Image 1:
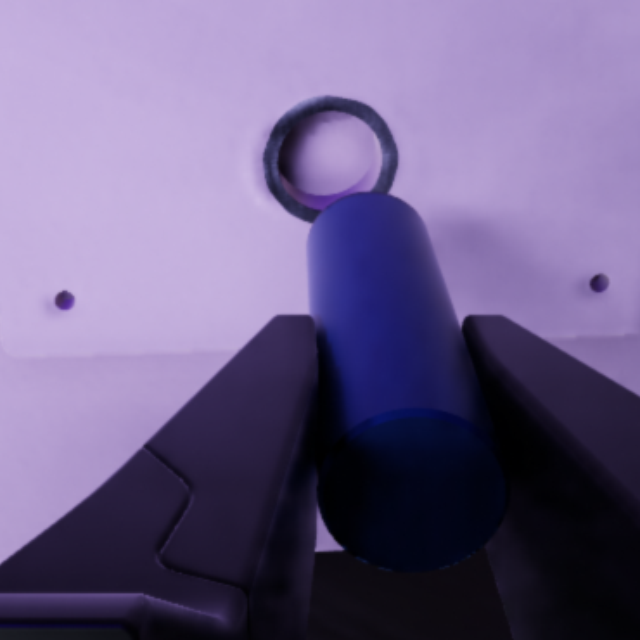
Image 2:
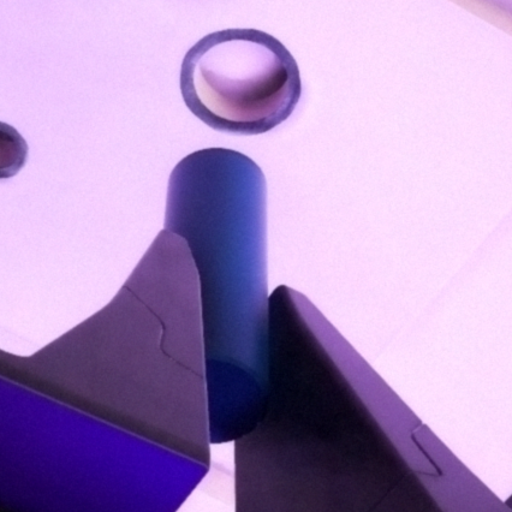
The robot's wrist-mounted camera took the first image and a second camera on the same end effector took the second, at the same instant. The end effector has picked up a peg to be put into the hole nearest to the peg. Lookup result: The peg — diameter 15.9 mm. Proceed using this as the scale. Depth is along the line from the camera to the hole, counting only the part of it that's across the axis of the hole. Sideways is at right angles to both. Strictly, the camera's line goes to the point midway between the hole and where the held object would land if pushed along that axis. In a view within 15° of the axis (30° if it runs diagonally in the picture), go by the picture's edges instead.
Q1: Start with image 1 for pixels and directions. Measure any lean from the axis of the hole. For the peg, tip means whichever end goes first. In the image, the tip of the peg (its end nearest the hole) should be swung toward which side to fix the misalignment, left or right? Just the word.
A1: left

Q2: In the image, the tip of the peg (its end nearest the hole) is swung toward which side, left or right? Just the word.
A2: right

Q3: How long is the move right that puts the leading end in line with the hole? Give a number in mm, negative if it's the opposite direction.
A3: -0.6

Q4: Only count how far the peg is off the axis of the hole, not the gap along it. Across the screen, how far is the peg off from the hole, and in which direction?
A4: 0.6 mm to the right

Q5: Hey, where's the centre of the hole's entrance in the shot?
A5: (330, 162)

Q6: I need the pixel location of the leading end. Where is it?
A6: (367, 247)

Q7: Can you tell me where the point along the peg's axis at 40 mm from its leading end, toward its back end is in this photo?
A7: (401, 429)

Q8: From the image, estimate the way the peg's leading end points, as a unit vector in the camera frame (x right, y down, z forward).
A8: [0.02, -0.28, 0.96]

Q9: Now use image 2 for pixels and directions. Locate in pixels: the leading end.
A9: (217, 188)

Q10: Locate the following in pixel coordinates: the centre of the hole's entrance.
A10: (240, 82)

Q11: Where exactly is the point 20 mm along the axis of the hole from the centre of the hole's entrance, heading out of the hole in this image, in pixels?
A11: (229, 140)

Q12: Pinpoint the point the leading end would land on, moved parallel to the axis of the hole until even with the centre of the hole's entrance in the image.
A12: (237, 80)

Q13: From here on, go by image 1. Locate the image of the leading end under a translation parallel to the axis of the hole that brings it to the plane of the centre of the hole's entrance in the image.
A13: (334, 163)

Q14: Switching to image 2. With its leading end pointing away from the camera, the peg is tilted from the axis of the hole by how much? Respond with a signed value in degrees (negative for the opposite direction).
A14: 0
